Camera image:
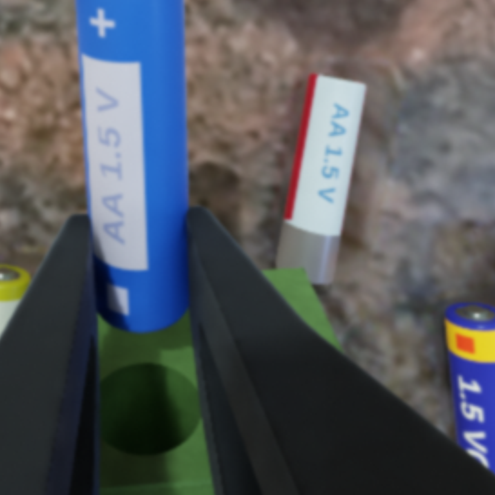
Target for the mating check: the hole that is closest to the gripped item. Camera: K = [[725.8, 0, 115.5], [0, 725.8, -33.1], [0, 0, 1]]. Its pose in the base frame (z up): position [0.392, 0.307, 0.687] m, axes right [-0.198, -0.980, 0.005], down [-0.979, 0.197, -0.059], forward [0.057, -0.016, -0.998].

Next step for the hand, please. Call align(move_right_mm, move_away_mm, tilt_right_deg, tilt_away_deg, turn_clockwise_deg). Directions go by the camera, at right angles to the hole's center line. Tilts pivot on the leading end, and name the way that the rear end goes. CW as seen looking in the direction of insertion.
align(-0.3, 0.5, -1, 0, 0)
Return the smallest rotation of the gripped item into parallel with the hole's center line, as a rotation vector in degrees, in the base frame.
[0, 0, 1]
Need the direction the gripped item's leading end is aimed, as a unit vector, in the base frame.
[-0.95, 0.15, -0.29]
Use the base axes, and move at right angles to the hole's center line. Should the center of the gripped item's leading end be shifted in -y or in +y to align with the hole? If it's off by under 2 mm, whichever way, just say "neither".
neither
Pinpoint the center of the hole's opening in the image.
(145, 405)
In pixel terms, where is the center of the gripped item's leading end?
(141, 302)
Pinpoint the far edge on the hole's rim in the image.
(143, 363)
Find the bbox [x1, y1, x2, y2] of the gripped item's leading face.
[93, 270, 190, 337]
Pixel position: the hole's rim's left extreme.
(89, 408)
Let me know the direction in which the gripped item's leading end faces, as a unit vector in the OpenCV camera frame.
[0.04, 0.97, 0.23]
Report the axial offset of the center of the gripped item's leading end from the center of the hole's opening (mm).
18 mm
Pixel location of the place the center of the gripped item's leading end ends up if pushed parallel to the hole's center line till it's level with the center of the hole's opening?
(147, 408)
